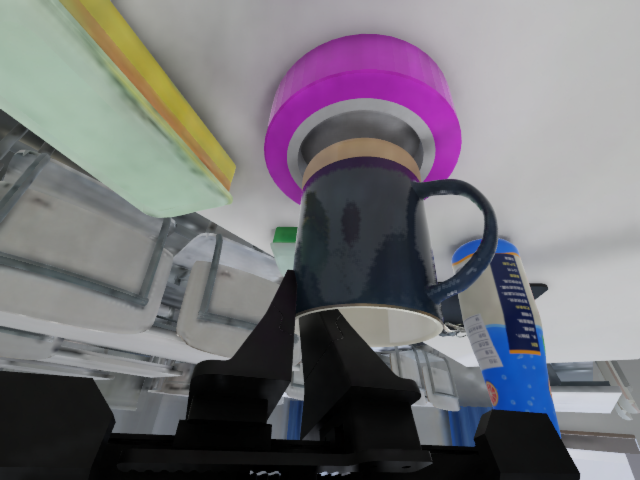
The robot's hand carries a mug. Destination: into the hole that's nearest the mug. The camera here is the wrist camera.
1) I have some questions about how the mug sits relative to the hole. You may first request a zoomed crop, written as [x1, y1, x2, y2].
[110, 60, 500, 450]
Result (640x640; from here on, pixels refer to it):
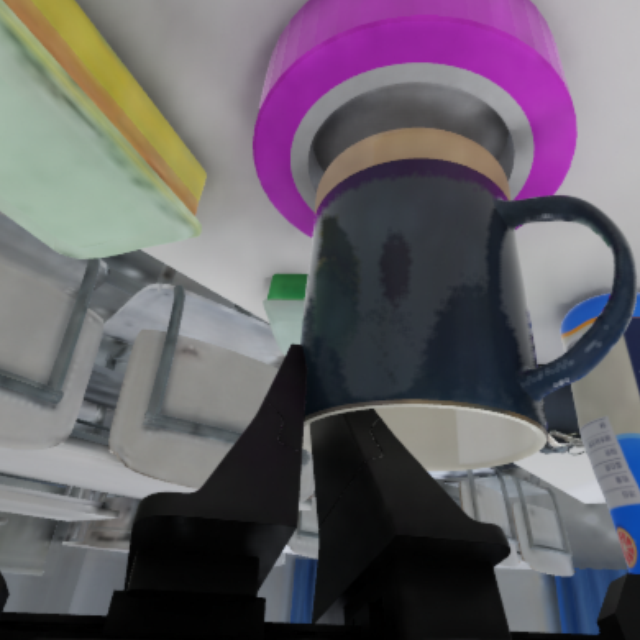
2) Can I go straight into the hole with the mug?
Not yet. Move the mug 9.0 mm nearer to the camera. Then slide it straight in.
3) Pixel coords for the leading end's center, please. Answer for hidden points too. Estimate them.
[410, 196]
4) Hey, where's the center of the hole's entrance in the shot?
[408, 172]
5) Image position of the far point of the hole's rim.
[409, 235]
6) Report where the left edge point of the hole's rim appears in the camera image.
[309, 177]
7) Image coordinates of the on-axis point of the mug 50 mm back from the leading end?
[412, 299]
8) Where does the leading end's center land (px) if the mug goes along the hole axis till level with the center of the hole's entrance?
[410, 187]
